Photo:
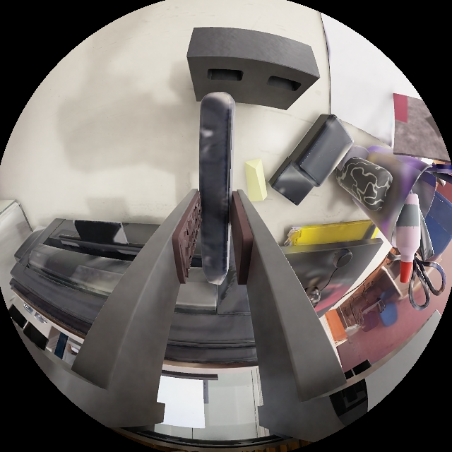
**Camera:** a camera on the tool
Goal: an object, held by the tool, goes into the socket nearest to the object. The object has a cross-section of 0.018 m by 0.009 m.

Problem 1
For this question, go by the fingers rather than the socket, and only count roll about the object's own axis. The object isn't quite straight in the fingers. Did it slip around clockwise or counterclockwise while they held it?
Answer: It slipped around counterclockwise, 15 degrees.

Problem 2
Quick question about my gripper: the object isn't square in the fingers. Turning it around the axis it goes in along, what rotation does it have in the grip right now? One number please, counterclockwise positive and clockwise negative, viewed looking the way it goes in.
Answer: 15°

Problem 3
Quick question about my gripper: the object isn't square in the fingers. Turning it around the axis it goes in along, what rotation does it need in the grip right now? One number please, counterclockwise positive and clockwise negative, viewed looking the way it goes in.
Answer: -15°

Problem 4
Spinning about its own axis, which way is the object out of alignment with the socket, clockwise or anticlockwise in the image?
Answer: It's out anticlockwise.

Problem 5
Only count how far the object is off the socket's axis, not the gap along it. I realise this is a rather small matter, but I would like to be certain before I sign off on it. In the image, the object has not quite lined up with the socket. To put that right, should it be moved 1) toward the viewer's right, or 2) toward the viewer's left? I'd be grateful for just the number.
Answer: 1

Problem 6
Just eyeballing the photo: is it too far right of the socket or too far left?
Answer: It's too far left.

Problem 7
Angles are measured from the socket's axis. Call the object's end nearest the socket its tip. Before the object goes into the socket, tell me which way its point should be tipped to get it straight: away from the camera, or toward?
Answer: Away

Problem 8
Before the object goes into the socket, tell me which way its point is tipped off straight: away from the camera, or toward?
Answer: Toward

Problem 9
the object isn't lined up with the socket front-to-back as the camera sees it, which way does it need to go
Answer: forward, toward the camera

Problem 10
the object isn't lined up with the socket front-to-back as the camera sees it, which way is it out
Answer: back, away from the camera
